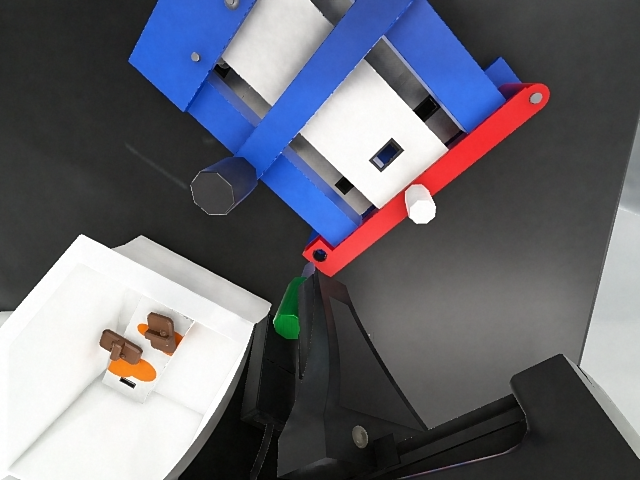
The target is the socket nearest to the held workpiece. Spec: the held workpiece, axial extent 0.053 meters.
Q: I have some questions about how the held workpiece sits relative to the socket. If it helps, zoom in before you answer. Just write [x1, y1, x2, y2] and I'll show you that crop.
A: [280, 200, 380, 300]
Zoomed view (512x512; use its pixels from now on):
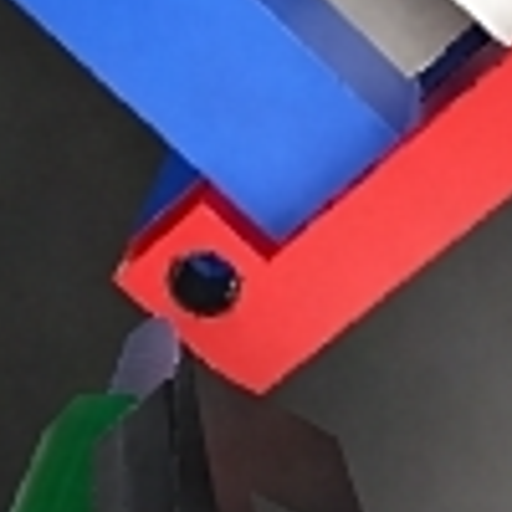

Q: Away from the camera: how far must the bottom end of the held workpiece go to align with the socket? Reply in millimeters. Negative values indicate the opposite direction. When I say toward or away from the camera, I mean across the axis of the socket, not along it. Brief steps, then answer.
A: Leading end at (161, 325), socket at (203, 284)
Gap along the axis ≈ 19.5 mm
Pushed straight in, it lands at (191, 243)
Its miss has a component of 34.5 px nearer to the camera
Scale that way ≈ 7.06 px/mm
Offset = 34.5 / 7.06 = 4.9 mm
Answer: 4.9
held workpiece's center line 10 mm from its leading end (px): (145, 373)
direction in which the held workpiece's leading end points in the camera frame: [0.15, -0.45, 0.88]
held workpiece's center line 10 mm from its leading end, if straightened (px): (144, 372)
